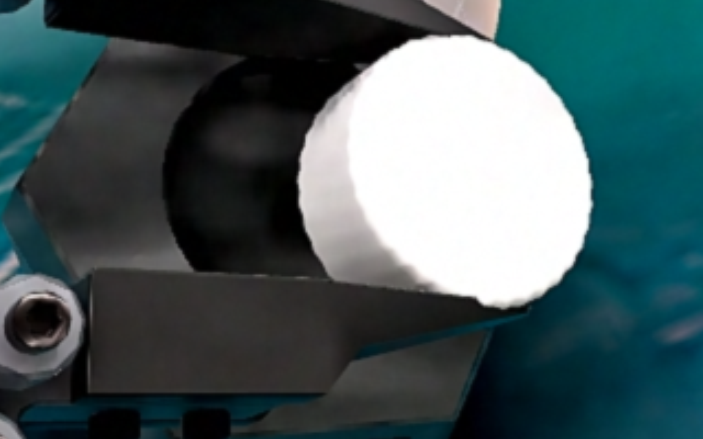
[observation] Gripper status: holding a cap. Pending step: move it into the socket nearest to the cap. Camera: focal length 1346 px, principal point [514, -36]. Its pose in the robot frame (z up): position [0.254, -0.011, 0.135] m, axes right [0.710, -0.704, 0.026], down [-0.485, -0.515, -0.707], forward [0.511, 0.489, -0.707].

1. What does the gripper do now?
Swing the cap's rear end 8° to the left, pivoting on its leading end. Move the cap 13.9 mm to the left and 2.5 mm toward the top of the picture. Then guide it straight in.
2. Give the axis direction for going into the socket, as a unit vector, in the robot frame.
[-0.09, 0.48, -0.87]
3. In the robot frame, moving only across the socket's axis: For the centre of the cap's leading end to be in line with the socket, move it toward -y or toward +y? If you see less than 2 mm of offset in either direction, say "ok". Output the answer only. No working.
+y
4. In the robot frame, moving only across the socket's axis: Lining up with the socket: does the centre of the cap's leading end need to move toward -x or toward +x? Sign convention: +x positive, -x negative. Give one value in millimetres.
-8.7
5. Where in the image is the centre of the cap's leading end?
[421, 197]
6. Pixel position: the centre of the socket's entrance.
[305, 183]
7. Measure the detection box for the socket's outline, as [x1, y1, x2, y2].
[162, 52, 436, 327]
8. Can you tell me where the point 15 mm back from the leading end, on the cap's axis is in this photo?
[479, 163]
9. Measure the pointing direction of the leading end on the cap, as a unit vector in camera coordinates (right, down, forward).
[-0.54, 0.41, 0.73]
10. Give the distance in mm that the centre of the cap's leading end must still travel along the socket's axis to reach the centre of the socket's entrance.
8.4 mm
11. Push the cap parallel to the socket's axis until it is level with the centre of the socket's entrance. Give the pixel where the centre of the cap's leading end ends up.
[399, 213]
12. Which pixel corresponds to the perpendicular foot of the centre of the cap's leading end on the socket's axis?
[324, 165]
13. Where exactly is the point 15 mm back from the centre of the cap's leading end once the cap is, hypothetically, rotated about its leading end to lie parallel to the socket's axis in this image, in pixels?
[465, 164]
